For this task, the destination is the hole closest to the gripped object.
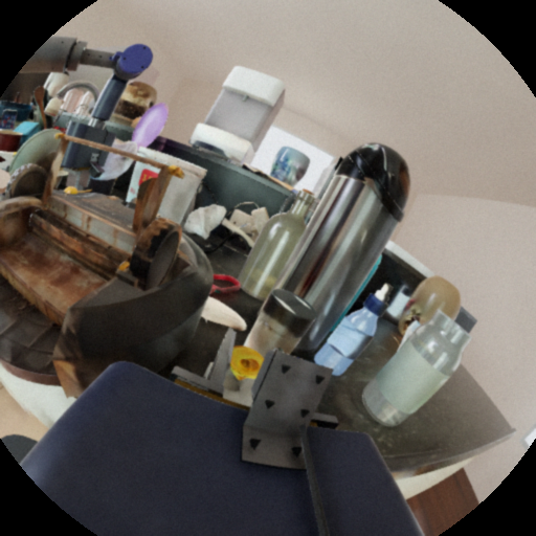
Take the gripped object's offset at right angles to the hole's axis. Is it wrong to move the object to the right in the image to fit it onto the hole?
Yes
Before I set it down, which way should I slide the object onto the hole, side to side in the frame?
Left
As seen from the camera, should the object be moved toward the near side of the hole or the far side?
far
